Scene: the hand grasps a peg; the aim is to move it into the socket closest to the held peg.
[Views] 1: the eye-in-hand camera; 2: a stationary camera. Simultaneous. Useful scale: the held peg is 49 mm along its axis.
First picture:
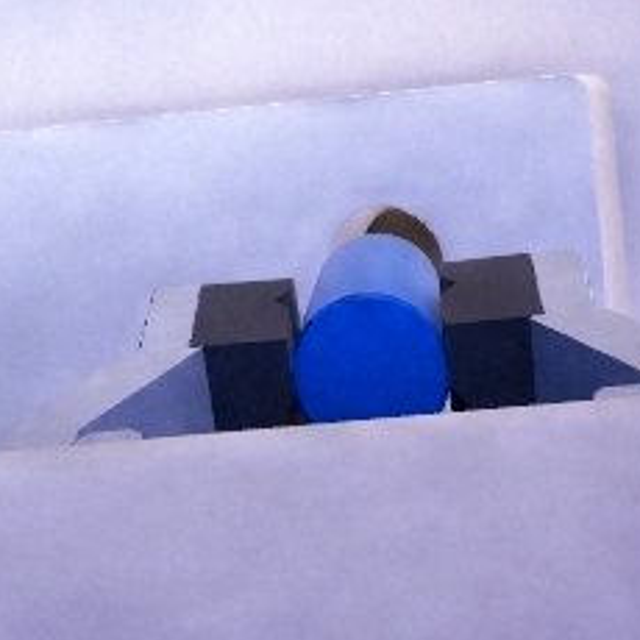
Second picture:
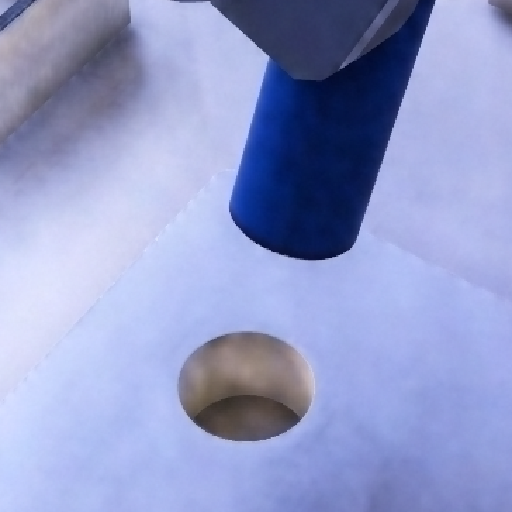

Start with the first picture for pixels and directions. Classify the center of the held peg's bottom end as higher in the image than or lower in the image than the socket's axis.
Lower

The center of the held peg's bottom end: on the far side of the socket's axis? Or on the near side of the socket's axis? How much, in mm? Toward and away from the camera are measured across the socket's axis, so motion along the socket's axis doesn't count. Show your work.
The first picture: leading end at (378, 295), socket at (384, 268)
The second picture: leading end at (292, 222), socket at (246, 385)
Let g be the gap along the axis, d the offset away from the first picture's camera, and s the offset downward in the first picture
s ≈ 3.2 mm
In the first picture it looks 1.6 mm out along the axis: 0.34 g + 0.94 d - 0.02 s = 1.6
In the second picture it looks 19.2 mm out along the axis: 0.6 g - 0.74 d - 0.29 s = 19.2
Solving: g = 24.7 mm, d = -7.2 mm
Answer: Near side, 7.2 mm

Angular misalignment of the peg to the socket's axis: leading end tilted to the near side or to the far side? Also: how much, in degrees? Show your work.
Leading end at (378, 295)
30 mm back along its center line: (373, 338)
If it were straight, that would be at (285, 325)
The difference has a component of 74.8 px to the near side
At about 8.55 px/mm, that's 74.8 / 8.55 = 8.7 mm
Its rear end leans asin(8.7 / 30) = 17° that way, so its leading end points to the far side
Answer: Far side, 17 deg
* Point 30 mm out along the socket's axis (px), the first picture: (303, 290)
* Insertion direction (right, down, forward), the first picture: [0.39, -0.05, 0.92]
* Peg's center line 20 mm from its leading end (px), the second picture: (336, 77)
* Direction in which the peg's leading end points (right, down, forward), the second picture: [-0.24, 0.77, 0.59]
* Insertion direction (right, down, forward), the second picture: [-0.01, 0.63, 0.77]
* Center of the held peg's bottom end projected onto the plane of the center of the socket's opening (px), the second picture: (289, 350)
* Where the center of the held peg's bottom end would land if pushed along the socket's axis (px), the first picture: (437, 275)
